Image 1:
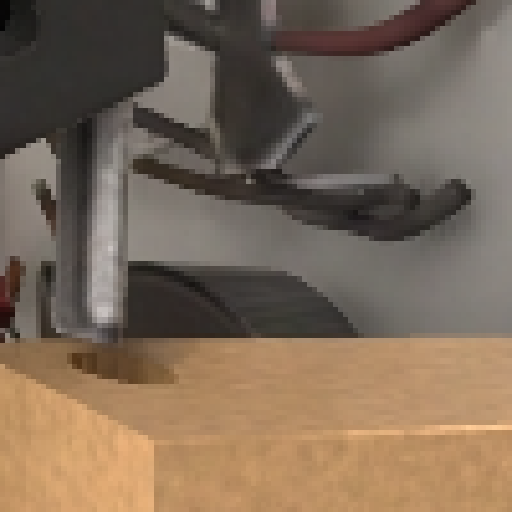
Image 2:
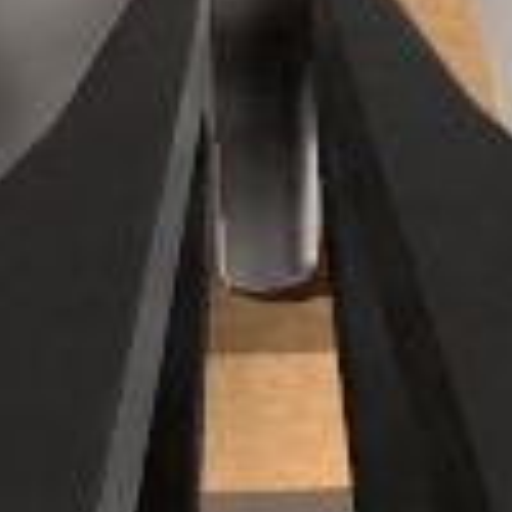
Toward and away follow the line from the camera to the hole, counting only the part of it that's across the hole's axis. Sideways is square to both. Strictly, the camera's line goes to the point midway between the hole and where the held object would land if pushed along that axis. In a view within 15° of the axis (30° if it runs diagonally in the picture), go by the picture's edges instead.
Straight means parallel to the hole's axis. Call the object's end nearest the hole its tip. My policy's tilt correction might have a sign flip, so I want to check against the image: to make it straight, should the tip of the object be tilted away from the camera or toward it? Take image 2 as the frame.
The tip should be tilted away from the camera.
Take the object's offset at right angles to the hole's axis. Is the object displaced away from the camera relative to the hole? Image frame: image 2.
No
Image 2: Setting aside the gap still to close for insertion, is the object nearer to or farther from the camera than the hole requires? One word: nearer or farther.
nearer
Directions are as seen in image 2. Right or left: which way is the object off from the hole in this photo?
It's off to the left.
